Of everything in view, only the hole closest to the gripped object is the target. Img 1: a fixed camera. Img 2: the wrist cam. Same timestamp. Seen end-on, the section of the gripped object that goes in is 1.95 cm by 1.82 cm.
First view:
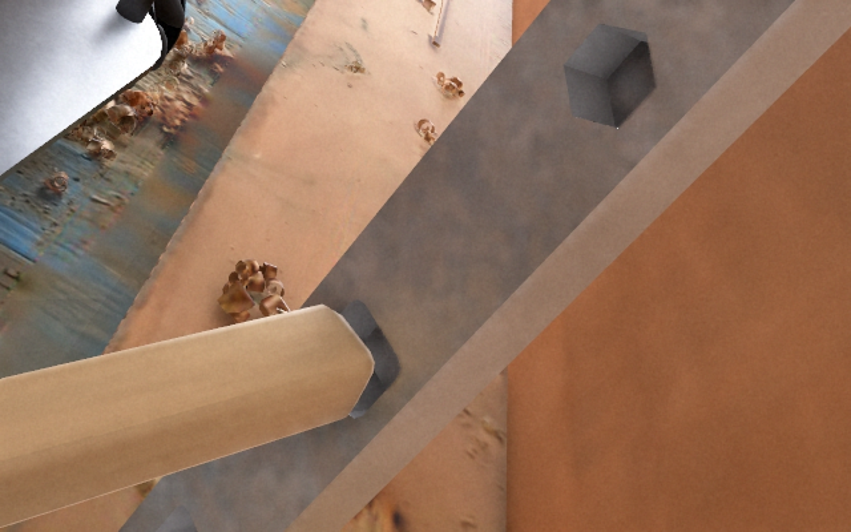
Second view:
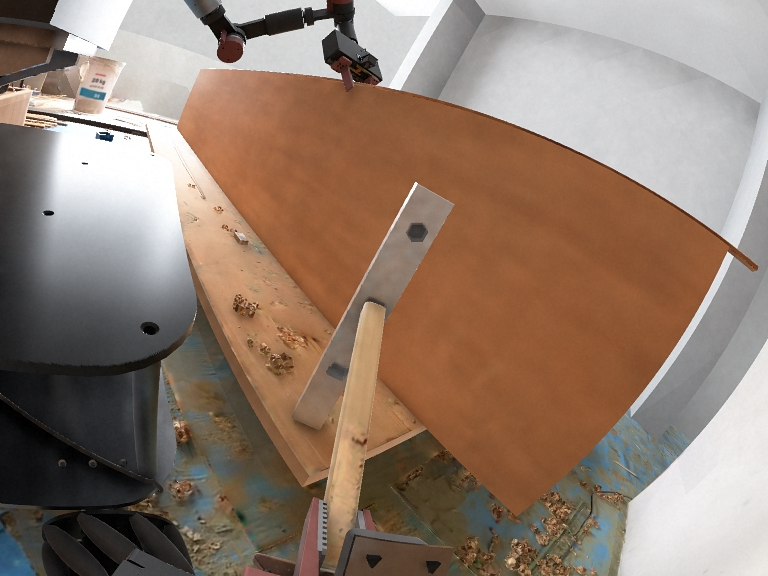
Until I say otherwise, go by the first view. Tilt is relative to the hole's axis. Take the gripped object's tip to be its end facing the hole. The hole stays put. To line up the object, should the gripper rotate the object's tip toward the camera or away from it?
Rotate the tip 8° away from the camera.
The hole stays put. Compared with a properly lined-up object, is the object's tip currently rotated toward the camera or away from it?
The tip is rotated 8° toward the camera.
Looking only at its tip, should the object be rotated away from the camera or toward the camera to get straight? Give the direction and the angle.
Away from the camera, 8°
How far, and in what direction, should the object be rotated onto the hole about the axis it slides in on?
6 degrees clockwise
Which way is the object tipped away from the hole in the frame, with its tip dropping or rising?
rising
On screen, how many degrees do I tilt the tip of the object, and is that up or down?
9°, down
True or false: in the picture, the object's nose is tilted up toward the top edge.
True
